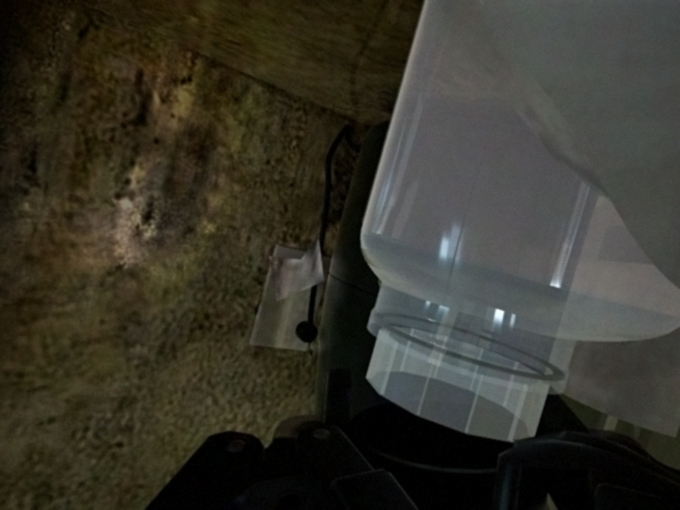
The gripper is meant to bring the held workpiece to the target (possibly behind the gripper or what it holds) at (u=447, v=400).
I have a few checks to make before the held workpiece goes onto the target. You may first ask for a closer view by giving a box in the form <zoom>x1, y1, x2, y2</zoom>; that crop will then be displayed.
<zoom>320, 180, 650, 510</zoom>
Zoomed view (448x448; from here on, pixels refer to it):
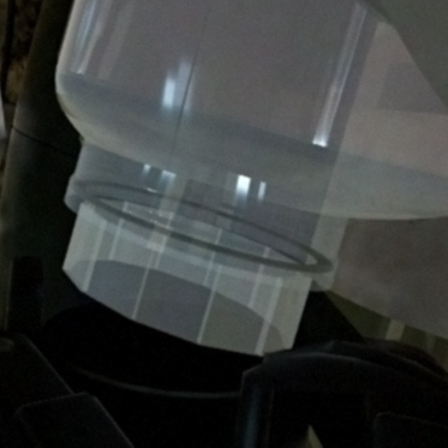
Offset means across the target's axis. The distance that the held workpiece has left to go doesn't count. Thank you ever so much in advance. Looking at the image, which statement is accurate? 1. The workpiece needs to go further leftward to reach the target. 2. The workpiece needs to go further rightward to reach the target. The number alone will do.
1
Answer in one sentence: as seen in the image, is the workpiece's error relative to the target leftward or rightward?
Its error is rightward.
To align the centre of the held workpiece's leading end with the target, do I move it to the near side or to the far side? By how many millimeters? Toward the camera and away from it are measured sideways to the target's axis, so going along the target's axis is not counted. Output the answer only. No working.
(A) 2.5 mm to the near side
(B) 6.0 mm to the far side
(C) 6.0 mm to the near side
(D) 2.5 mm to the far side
D
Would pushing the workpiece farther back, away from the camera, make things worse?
No
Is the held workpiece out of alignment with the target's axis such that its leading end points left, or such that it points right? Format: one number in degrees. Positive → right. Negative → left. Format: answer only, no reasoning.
-14
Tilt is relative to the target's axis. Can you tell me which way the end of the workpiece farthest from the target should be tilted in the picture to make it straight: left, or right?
Left
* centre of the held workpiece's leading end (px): (169, 339)
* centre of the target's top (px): (173, 300)
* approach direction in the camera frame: [0.27, -0.96, -0.04]
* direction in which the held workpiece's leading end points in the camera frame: [0.02, -1.00, -0.02]
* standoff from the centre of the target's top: 7.5 mm
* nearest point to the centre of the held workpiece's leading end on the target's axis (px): (163, 333)
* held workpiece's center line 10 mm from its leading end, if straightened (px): (156, 384)
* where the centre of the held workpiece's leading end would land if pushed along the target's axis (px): (179, 305)
